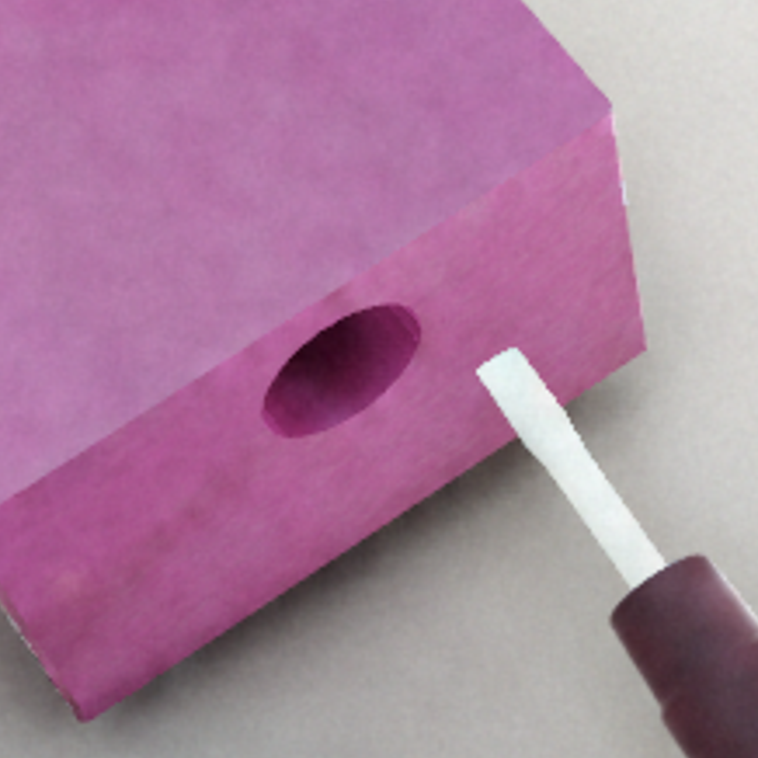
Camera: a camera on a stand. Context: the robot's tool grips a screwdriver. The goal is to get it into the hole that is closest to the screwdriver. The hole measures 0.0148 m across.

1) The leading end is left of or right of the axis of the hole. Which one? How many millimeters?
10.0 mm right
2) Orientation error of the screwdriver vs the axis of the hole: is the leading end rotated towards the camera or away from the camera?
Towards
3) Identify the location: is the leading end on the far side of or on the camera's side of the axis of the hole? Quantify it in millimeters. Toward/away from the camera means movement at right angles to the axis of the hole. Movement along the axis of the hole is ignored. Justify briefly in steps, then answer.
Leading end at [496, 358], hole at [342, 371]
Gap along the axis ≈ 8.6 mm
Pushed straight in, it lands at [434, 283]
Its miss has a component of 13.2 px towards the camera
Scale that way ≈ 6.02 px/mm
Offset = 13.2 / 6.02 = 2.2 mm
Answer: 2.2 mm to the camera's side
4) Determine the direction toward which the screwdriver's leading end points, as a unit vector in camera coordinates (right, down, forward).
[-0.57, -0.79, 0.23]
